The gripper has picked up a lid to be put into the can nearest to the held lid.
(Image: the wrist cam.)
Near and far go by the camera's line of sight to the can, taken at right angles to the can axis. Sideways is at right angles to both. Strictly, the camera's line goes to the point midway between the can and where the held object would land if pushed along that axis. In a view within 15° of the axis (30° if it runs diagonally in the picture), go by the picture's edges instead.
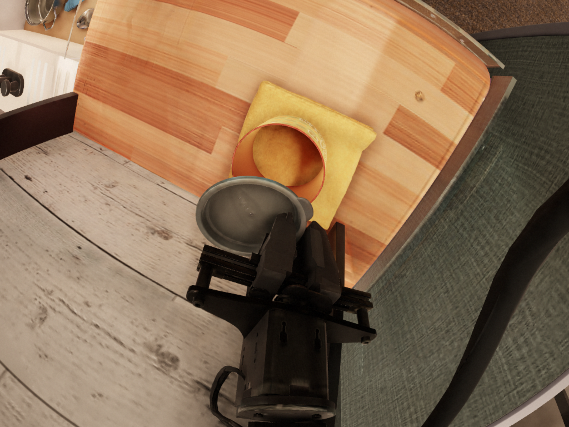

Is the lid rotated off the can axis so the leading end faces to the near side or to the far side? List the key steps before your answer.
Leading end at x=251, y=215
10 mm back along its center line: x=250, y=227
If it were straight, that would be at x=246, y=222
The difference has a component of 2.7 px to the far side
At about 1.46 px/mm, that's 2.7 / 1.46 = 1.8 mm
Its rear end leans asin(1.8 / 10) = 10° that way, so its leading end points to the near side
So: near side
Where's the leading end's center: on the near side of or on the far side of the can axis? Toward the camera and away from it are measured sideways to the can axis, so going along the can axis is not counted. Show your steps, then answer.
Leading end at x=251, y=215, can at x=277, y=171
Gap along the axis ≈ 28.7 mm
Pushed straight in, it lands at x=262, y=196
Its miss has a component of 29.8 px to the far side
Scale that way ≈ 1.36 px/mm
Offset = 29.8 / 1.36 = 21.9 mm
So: far side
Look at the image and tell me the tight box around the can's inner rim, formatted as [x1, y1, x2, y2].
[233, 125, 323, 212]
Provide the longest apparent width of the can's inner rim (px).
92
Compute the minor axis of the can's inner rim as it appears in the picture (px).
86
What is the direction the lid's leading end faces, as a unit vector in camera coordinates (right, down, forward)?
[-0.02, -0.70, 0.72]
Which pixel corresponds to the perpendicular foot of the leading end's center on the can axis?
x=267, y=186
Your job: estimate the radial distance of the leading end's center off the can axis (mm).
22.0
